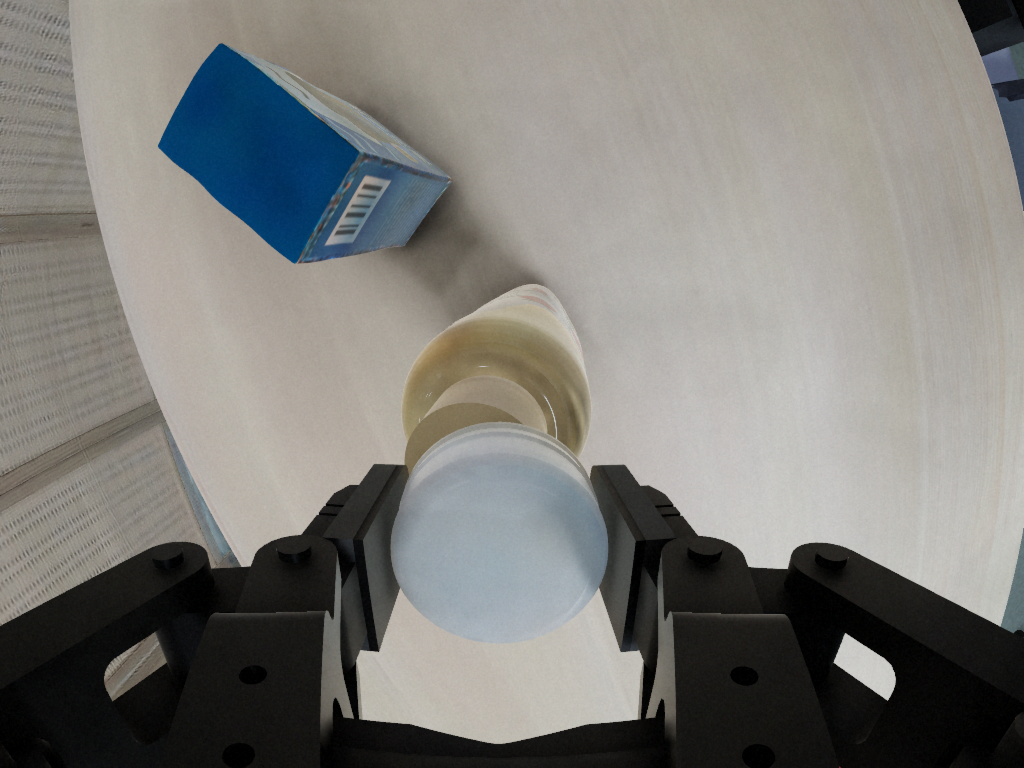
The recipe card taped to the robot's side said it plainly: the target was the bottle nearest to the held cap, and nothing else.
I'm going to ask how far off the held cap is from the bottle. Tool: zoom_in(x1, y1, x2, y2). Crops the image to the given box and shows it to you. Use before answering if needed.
zoom_in(370, 320, 690, 640)
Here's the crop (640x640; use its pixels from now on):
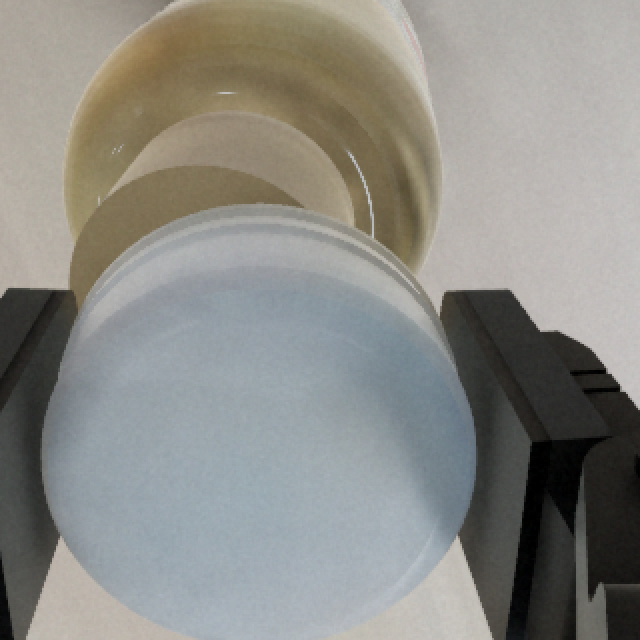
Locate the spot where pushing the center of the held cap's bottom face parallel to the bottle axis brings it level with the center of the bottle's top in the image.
(275, 313)
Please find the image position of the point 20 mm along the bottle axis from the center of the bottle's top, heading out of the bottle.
(174, 380)
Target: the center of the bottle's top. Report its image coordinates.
(205, 301)
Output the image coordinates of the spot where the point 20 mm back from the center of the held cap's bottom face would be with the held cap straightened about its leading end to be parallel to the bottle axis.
(231, 499)
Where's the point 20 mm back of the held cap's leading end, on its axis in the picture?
(259, 485)
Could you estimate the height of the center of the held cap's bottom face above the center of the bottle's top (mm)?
18.5 mm
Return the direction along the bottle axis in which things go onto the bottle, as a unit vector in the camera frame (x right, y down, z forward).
[0.09, -0.26, 0.96]
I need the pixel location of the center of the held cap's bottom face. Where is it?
(257, 388)
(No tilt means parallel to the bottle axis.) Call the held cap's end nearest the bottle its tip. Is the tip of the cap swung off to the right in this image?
No.
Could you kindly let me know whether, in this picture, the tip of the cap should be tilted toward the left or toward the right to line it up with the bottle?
The tip should be tilted toward the right.
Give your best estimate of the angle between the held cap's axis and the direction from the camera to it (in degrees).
26°
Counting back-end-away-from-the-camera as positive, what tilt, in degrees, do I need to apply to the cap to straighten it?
6 degrees
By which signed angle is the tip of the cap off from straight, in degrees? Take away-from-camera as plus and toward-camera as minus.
+6°
